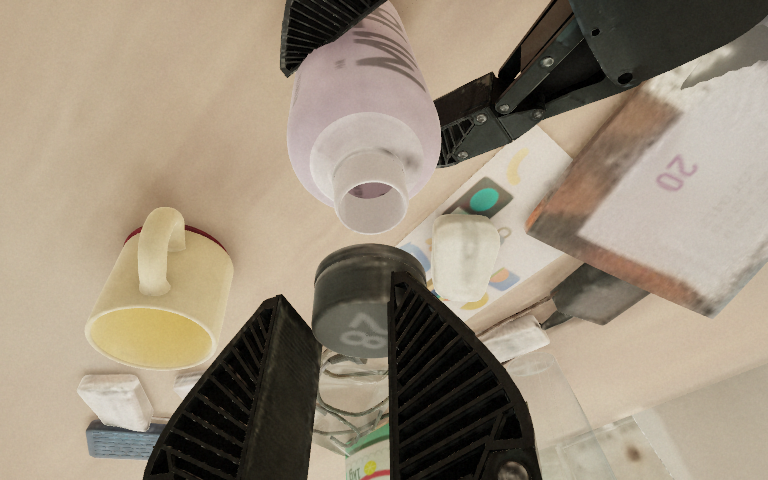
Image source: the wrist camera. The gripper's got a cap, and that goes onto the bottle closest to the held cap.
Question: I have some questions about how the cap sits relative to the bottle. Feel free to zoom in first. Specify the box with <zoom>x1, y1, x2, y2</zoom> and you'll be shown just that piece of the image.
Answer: <zoom>220, 130, 500, 410</zoom>
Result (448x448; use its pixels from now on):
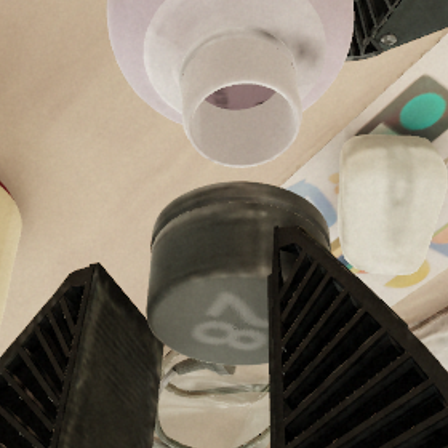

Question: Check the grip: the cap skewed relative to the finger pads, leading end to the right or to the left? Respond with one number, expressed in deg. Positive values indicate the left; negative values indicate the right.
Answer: 0

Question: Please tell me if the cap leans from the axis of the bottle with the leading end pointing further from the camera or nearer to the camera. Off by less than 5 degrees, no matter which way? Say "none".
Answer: none

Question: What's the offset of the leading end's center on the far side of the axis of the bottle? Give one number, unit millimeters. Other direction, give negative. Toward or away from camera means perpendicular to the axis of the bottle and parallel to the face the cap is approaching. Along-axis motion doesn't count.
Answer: 0

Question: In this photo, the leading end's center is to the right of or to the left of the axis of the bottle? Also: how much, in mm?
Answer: 3 mm left

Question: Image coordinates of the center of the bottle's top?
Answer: (243, 125)

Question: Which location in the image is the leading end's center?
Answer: (241, 238)

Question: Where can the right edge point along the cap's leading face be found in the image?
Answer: (329, 235)

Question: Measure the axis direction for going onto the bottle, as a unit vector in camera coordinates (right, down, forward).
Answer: [-0.09, -0.69, 0.72]

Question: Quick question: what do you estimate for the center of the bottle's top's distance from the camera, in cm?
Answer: 13.7 cm

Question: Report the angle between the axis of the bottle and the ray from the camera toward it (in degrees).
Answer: 39

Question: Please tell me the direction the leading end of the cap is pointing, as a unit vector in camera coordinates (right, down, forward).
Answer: [-0.01, -0.74, 0.67]

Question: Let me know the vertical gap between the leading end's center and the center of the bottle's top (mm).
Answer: 31

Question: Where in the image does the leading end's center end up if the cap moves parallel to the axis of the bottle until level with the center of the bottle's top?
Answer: (231, 125)
